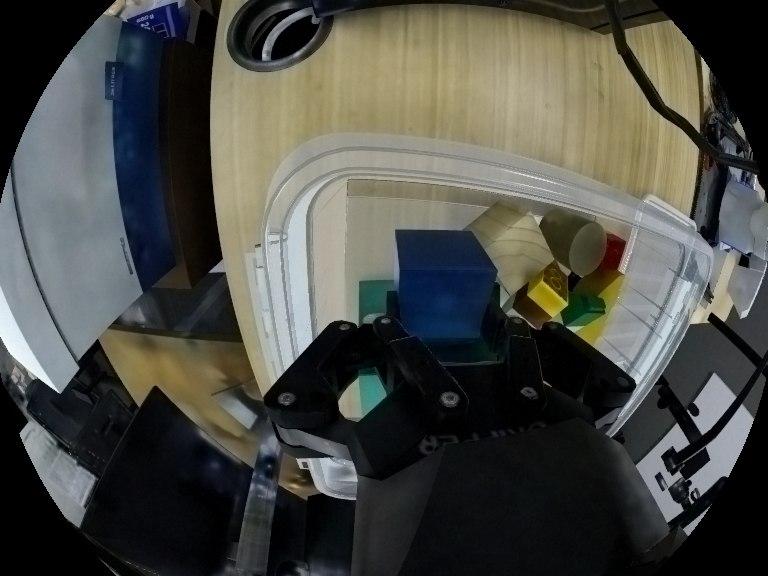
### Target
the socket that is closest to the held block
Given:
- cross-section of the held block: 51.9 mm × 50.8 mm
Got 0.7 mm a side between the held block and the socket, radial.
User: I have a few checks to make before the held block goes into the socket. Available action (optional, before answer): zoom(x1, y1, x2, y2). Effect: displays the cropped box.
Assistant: zoom(360, 210, 520, 370)
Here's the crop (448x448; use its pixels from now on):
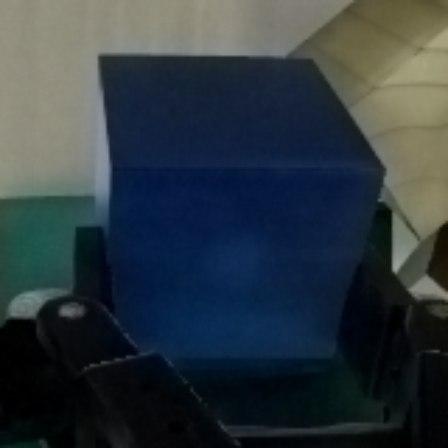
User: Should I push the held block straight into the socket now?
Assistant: Not yet. Tilt the held block's back end 8.1° to the far side, pivoting on its leading end. Twist it 3.8° counterclockwise, as seen from its back end. Then guide it straight in.
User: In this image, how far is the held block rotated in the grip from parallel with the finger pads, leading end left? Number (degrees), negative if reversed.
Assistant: -0.4
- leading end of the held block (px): (204, 294)
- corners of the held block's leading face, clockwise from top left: (95, 233), (282, 231), (331, 365), (103, 373)
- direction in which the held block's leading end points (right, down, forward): [0.01, 0.81, 0.58]
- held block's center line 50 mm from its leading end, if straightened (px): (222, 98)
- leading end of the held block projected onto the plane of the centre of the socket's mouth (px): (202, 315)
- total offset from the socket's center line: 0.4 mm
